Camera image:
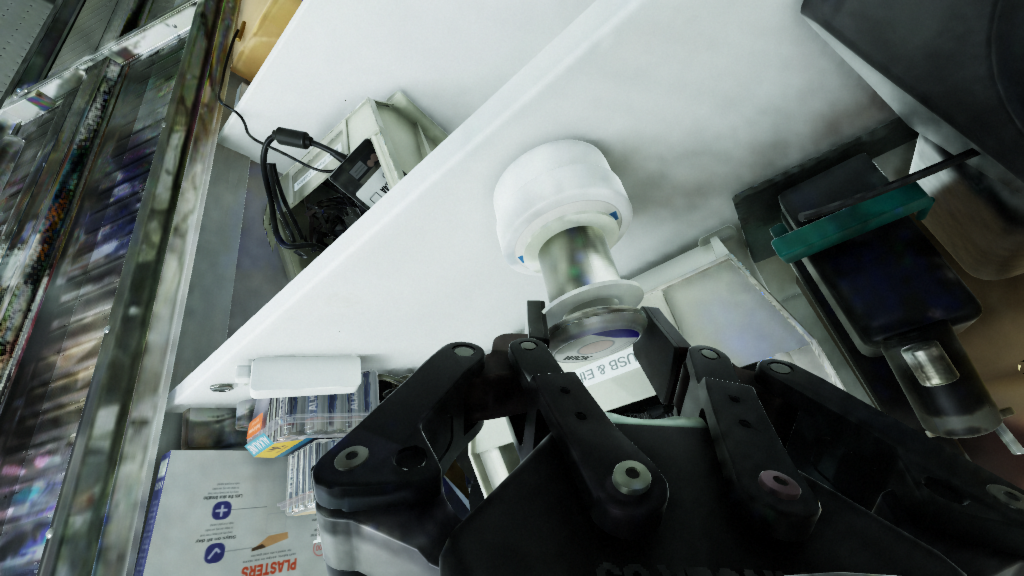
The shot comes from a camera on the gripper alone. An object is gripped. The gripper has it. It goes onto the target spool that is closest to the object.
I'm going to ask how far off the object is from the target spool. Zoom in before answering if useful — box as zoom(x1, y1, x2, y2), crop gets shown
zoom(460, 180, 690, 410)
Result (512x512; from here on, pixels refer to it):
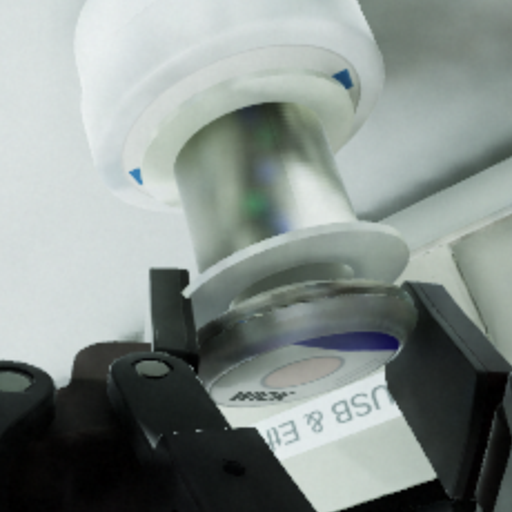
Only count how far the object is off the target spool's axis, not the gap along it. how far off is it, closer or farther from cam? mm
farther, 5.9 mm
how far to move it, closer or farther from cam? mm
closer, 5.9 mm
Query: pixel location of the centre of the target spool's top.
(292, 295)
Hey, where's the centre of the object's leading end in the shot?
(284, 314)
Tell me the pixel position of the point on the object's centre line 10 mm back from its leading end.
(300, 365)
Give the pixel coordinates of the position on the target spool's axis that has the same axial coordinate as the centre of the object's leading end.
(293, 299)
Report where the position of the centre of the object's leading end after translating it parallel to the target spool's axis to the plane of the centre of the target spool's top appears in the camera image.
(283, 310)
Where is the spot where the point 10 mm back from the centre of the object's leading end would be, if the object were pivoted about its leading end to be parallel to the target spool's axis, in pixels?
(300, 365)
